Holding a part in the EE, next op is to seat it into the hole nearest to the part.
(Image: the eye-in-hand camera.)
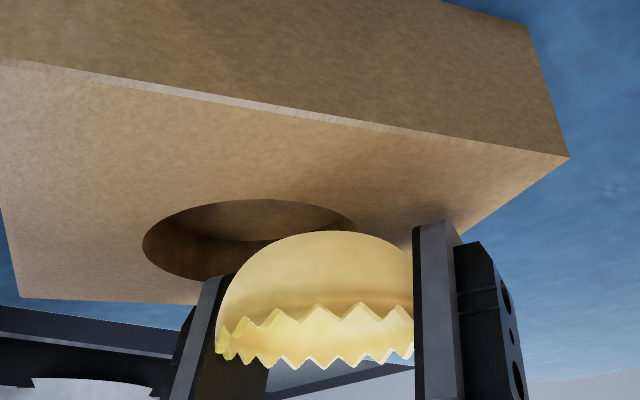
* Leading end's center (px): x=325, y=251
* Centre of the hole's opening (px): x=255, y=249
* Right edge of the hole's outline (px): x=362, y=243
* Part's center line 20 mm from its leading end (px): x=330, y=342
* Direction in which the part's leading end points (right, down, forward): [-0.04, -0.89, 0.45]
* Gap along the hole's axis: 2.9 mm
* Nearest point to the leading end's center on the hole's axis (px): x=255, y=261

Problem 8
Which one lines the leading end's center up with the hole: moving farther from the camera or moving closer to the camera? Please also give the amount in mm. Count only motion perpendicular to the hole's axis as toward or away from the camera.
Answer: Farther, 3.6 mm

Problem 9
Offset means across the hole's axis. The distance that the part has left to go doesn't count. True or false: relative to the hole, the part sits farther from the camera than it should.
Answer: False

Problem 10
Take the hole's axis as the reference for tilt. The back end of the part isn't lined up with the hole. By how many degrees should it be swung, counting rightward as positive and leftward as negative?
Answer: +2°

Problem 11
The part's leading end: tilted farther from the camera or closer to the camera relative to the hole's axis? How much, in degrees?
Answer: Closer, 1°

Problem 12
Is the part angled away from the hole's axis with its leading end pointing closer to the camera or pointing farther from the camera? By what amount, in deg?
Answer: Closer, 1°
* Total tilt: 2°
